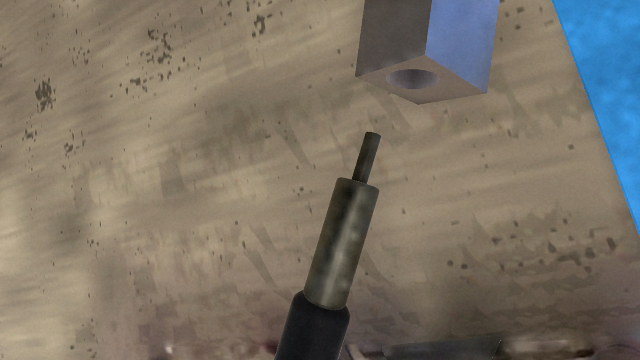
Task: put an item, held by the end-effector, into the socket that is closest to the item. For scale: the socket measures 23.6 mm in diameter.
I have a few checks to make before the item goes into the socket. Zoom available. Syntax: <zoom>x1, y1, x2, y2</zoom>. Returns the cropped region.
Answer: <zoom>210, 10, 520, 320</zoom>
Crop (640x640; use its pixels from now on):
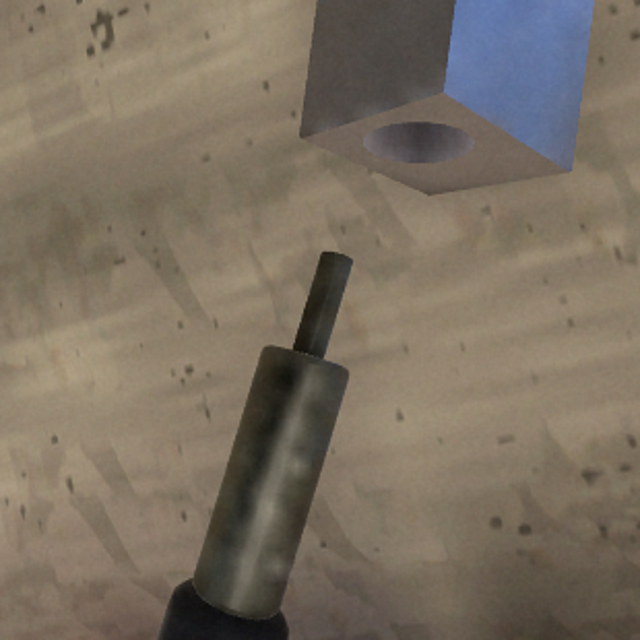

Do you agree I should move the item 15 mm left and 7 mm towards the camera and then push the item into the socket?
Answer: No. That move goes the wrong way. Swing the item's tail end 9° right and 3° away from the camera, pivoting on its leading end. Move the item 15 mm right and 7 mm towards the camera. Then slide it straight in.
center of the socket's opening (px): [417, 144]
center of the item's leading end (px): [337, 256]
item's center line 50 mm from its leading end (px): [277, 455]
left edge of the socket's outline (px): [362, 141]
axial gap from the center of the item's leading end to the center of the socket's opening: 25 mm
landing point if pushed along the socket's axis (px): [351, 152]
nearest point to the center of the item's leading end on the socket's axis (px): [402, 256]
